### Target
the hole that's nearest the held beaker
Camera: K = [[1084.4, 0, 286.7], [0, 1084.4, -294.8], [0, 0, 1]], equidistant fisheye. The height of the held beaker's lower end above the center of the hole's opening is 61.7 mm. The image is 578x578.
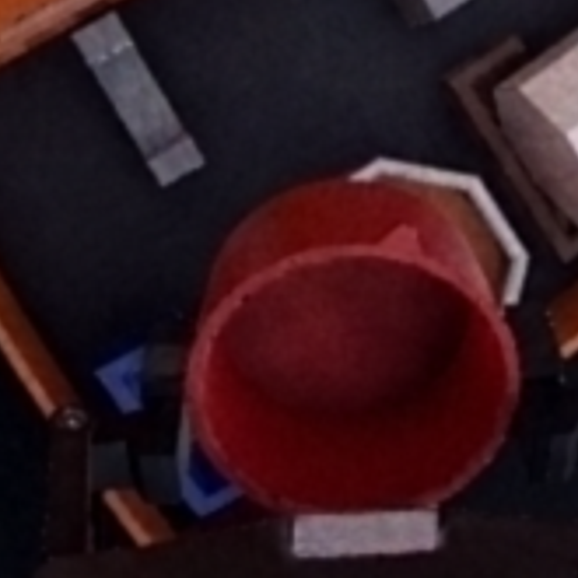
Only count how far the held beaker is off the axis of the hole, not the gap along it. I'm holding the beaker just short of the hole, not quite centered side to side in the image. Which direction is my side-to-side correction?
Rightward.
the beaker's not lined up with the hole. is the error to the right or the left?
to the left
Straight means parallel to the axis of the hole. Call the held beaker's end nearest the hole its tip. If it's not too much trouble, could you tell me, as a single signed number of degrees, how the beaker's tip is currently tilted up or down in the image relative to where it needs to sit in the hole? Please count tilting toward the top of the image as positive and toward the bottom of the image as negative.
+10°
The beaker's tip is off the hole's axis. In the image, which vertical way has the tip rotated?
Up
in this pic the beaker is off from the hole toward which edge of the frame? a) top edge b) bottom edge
a
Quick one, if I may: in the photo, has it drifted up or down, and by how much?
Up, 8.6 mm
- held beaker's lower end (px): [345, 305]
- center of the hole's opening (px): [401, 287]
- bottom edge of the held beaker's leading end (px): [344, 422]
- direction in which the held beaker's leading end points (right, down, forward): [0.02, 0.17, 0.98]
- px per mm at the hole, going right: 3.7
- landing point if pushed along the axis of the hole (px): [299, 260]
